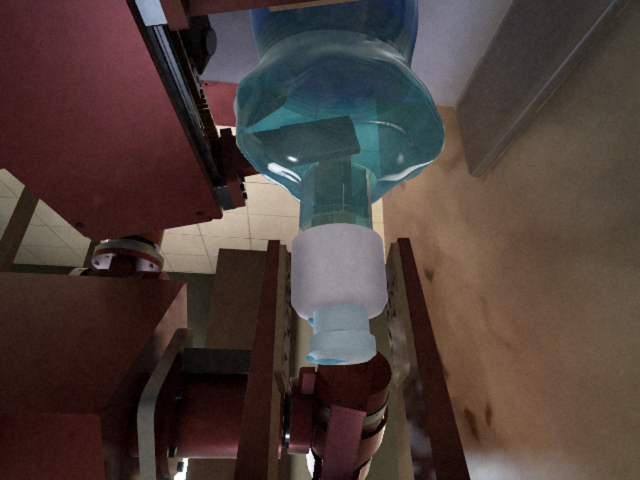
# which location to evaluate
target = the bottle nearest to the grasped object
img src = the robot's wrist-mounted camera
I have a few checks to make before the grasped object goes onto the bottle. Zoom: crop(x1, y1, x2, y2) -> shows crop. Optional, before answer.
crop(210, 170, 450, 410)
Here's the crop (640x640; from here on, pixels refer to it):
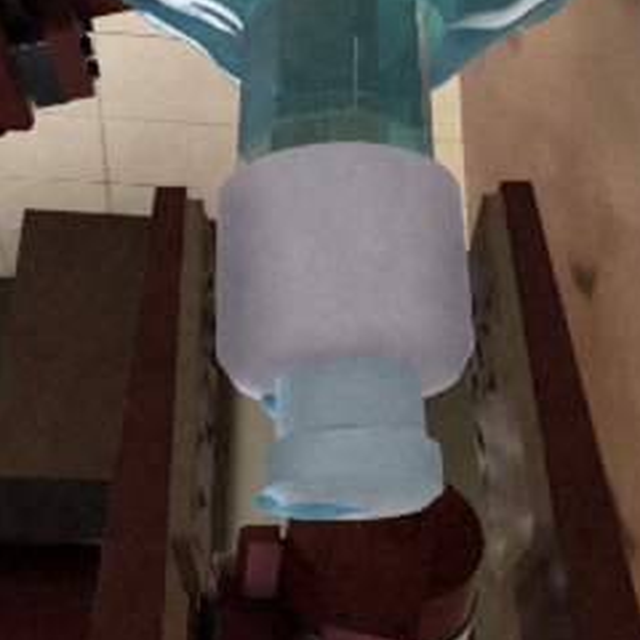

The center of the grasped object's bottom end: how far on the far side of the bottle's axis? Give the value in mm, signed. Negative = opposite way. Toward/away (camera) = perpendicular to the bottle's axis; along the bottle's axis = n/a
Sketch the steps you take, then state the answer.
Leading end at (338, 202), bottle at (337, 159)
Gap along the axis ≈ 5.4 mm
Pushed straight on, it lands at (338, 165)
Its miss has a component of 5.9 px away from the camera
Scale that way ≈ 3.74 px/mm
Offset = 5.9 / 3.74 = 1.6 mm
=> 1.6

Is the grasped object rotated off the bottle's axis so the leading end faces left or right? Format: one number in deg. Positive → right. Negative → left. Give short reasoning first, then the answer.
Leading end at (338, 202)
30 mm back along its center line: (348, 437)
If it were straight, that would be at (341, 437)
The difference has a component of 6.6 px right
At about 8.76 px/mm, that's 6.6 / 8.76 = 0.8 mm
Its rear end leans asin(0.8 / 30) = 2° that way, so its leading end points left
=> -2

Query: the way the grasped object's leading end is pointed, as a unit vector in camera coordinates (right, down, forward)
[-0.02, -0.89, 0.46]

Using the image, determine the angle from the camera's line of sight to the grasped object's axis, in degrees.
63°
